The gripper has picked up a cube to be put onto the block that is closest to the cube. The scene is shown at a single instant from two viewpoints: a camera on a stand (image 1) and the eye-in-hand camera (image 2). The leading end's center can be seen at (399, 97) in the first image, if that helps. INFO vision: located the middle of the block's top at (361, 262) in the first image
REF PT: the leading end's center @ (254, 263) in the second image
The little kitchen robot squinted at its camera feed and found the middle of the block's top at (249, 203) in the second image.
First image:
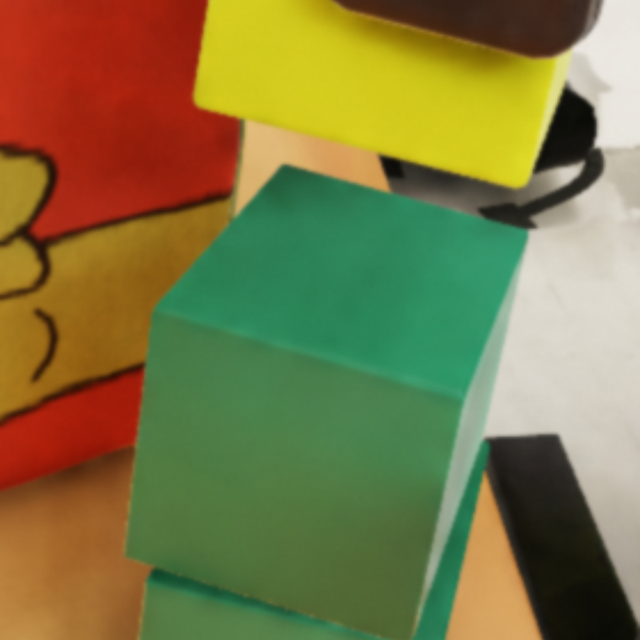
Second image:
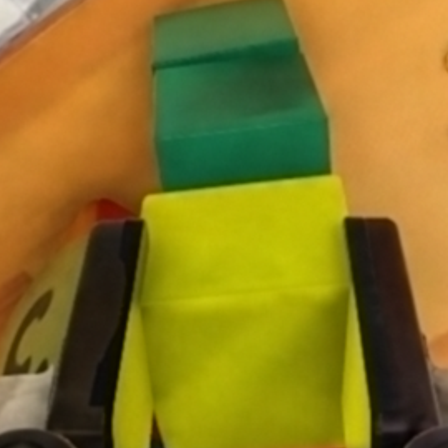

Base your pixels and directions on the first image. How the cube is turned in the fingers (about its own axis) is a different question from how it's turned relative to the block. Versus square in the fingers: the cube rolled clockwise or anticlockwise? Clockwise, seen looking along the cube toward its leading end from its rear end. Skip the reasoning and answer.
anticlockwise
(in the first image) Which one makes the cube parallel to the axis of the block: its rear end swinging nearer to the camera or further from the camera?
nearer
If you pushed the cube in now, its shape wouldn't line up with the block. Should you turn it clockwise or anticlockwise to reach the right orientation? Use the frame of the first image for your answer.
Turn it clockwise.
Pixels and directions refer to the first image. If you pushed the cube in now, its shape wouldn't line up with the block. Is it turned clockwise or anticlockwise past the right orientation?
It's turned anticlockwise past it.
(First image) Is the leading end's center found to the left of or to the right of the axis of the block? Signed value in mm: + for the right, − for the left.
1
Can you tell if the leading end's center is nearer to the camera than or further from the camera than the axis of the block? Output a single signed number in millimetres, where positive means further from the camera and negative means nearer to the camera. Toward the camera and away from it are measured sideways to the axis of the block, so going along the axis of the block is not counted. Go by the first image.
1
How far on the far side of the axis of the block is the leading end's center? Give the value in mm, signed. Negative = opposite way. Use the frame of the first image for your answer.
1
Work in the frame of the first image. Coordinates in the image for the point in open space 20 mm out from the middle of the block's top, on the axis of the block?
(395, 82)
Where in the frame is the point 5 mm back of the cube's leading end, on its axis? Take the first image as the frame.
(409, 48)
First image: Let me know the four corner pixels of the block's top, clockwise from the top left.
(282, 158), (532, 228), (465, 398), (147, 303)
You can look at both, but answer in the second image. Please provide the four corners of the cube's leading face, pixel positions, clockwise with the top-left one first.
(143, 193), (341, 171), (354, 324), (178, 342)
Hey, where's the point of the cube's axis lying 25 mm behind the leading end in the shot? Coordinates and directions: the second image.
(254, 375)
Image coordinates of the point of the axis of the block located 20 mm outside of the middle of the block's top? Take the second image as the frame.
(260, 271)
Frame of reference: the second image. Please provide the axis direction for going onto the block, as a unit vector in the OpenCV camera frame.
[-0.09, -0.53, 0.84]
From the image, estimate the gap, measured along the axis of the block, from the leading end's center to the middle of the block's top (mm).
18 mm
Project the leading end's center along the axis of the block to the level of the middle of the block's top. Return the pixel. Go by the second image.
(244, 201)
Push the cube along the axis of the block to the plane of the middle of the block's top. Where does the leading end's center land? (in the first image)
(368, 259)
